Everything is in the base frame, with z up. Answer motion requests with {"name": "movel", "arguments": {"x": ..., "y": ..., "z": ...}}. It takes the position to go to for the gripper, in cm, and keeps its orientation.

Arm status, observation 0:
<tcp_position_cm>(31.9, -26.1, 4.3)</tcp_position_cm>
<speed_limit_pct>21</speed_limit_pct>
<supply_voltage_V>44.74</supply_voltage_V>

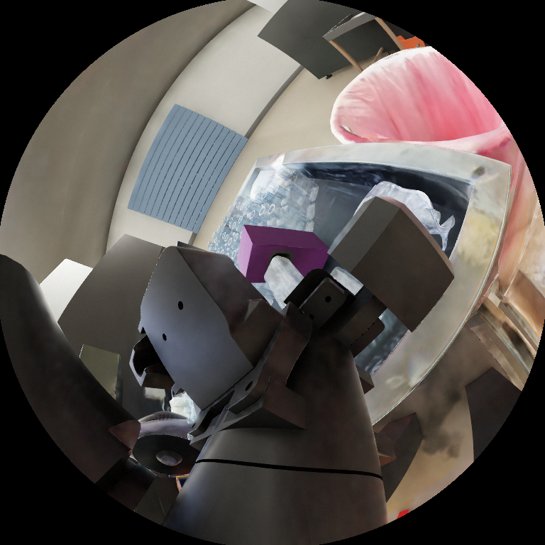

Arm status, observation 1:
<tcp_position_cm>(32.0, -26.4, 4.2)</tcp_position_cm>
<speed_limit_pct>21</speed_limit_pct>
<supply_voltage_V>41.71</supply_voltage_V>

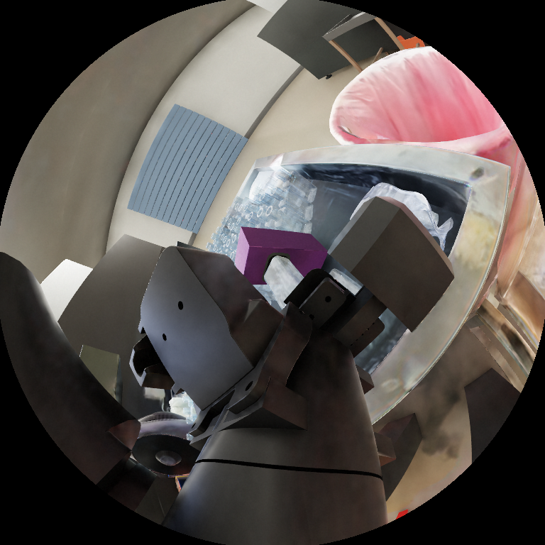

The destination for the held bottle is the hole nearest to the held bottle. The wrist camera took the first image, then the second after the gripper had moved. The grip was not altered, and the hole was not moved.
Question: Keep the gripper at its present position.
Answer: {"name": "movel", "arguments": {"x": 32.0, "y": -26.4, "z": 4.2}}
